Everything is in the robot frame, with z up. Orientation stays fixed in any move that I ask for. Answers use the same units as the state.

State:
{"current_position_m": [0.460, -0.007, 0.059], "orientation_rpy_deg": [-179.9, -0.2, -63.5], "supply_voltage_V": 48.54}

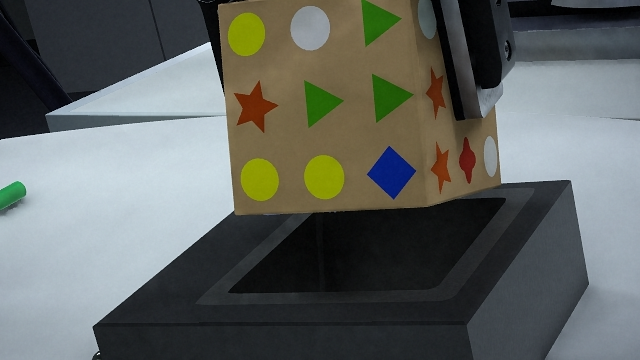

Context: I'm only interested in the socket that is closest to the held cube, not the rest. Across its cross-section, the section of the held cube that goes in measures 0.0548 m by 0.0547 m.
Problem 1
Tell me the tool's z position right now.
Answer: 0.059
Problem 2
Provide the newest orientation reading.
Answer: [-179.9, -0.2, -63.5]
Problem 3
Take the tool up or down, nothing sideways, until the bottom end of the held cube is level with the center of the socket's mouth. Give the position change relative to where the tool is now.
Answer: [0.000, 0.000, -0.011]
